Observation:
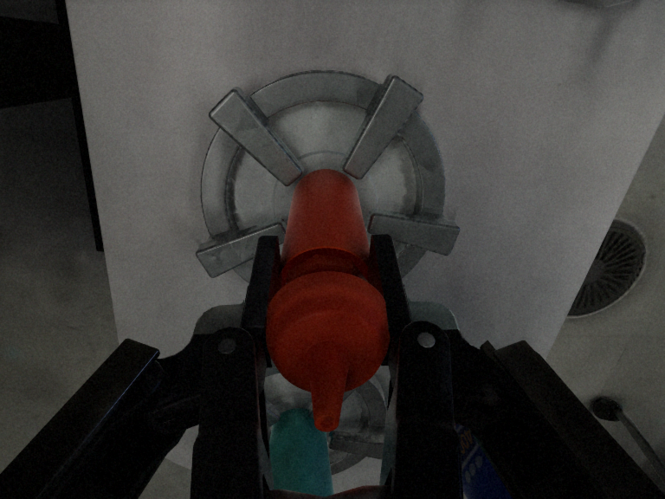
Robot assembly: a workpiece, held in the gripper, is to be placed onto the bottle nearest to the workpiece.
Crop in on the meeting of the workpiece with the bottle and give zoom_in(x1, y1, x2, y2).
zoom_in(180, 190, 460, 470)
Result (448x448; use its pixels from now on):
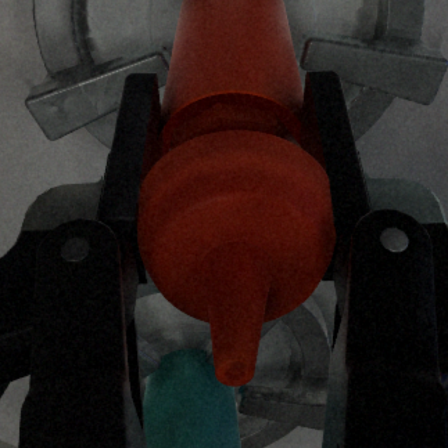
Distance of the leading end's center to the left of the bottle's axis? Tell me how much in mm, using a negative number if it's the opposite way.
0
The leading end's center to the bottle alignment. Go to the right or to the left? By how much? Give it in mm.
0 mm
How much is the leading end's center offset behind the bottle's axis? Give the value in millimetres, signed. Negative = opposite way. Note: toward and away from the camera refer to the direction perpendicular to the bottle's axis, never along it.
-3
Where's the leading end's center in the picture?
[236, 214]
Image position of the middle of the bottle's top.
[234, 180]
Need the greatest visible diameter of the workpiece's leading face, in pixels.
200
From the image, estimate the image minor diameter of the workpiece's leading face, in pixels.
161
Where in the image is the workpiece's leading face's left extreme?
[136, 221]
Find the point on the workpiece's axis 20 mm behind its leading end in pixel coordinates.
[240, 298]
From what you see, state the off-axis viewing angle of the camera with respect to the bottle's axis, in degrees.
34
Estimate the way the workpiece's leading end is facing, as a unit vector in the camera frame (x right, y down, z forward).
[-0.04, -0.44, 0.90]
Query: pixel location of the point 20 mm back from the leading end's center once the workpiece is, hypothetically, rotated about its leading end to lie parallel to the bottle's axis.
[243, 298]
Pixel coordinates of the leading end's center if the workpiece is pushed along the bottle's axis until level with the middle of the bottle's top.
[233, 169]
